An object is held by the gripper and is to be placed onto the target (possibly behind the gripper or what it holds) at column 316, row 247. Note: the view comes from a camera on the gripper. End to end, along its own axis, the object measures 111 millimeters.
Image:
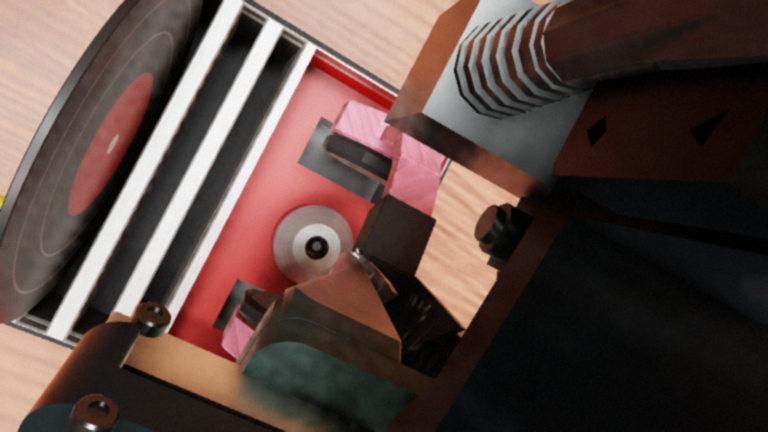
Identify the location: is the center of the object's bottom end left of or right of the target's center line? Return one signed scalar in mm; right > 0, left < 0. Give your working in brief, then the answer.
Leading end at (327, 236), target at (316, 247)
Gap along the axis ≈ 8.1 mm
Pushed straight on, it lands at (323, 234)
Its miss has a component of 6.9 px right
Scale that way ≈ 2.17 px/mm
Offset = 6.9 / 2.17 = 3.2 mm
Answer: 3.2
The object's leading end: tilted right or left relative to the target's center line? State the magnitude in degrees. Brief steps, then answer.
Leading end at (327, 236)
30 mm back along its center line: (335, 247)
If it were straight, that would be at (343, 246)
The difference has a component of 7.5 px left
At about 2.47 px/mm, that's 7.5 / 2.47 = 3.0 mm
Its tail end leans asin(3.0 / 30) = 6° that way, so its leading end points right
Answer: right, 6°
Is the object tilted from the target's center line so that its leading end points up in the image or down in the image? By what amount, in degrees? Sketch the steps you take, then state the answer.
Leading end at (327, 236)
30 mm back along its center line: (335, 247)
If it were straight, that would be at (343, 246)
The difference has a component of 0.5 px down in the image
At about 2.5 px/mm, that's 0.5 / 2.5 = 0.2 mm
Its tail end leans asin(0.2 / 30) = 0° that way
Answer: 0°
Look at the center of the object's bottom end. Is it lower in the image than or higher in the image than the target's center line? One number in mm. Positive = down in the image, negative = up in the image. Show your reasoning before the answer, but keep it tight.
Leading end at (327, 236), target at (316, 247)
Gap along the axis ≈ 8.1 mm
Pushed straight on, it lands at (323, 234)
Its miss has a component of 12.8 px up in the image
Scale that way ≈ 2.18 px/mm
Offset = 12.8 / 2.18 = 5.9 mm
Answer: -5.9
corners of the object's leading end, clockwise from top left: (363, 117), (404, 140), (291, 354), (248, 334)
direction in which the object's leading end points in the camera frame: [-0.20, -0.10, 0.97]
